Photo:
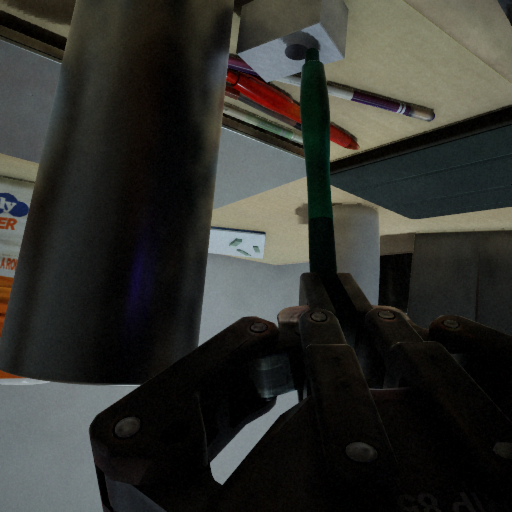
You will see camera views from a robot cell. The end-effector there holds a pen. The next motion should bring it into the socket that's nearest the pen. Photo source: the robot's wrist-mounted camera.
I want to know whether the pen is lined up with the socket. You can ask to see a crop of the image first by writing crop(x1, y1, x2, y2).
crop(250, 10, 350, 110)
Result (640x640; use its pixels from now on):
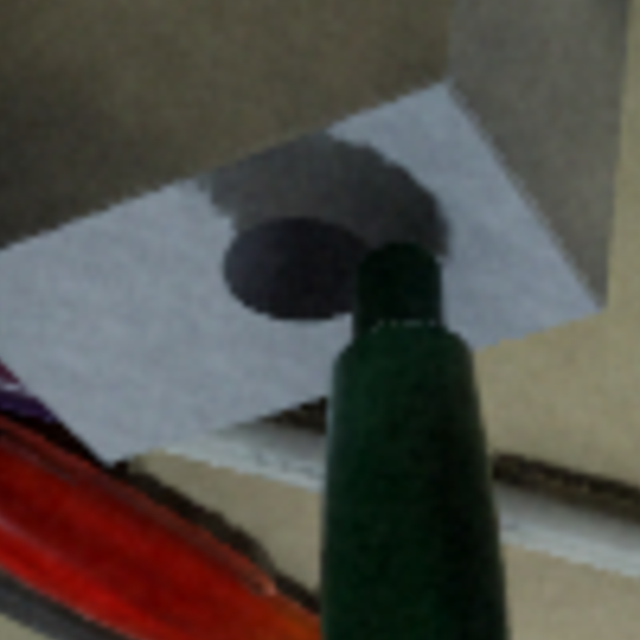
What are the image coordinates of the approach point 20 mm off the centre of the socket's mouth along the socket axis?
(276, 505)
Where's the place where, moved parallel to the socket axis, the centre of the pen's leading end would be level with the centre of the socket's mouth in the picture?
(397, 251)
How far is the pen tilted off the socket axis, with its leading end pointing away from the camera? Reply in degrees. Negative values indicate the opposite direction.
5
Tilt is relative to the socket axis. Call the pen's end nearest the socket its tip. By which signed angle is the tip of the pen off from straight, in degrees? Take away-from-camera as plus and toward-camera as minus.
+5°
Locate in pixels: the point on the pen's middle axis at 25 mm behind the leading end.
(410, 549)
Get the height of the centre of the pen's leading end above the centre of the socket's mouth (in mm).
1 mm
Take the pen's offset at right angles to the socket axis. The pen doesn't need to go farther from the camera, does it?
Yes, it does.
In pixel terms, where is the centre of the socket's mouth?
(300, 271)
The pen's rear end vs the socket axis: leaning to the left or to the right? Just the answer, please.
Right
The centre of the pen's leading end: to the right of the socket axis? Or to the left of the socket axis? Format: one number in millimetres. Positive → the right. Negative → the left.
7
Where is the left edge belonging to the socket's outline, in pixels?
(220, 267)
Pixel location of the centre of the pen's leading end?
(396, 265)
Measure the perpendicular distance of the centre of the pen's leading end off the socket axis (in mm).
8 mm
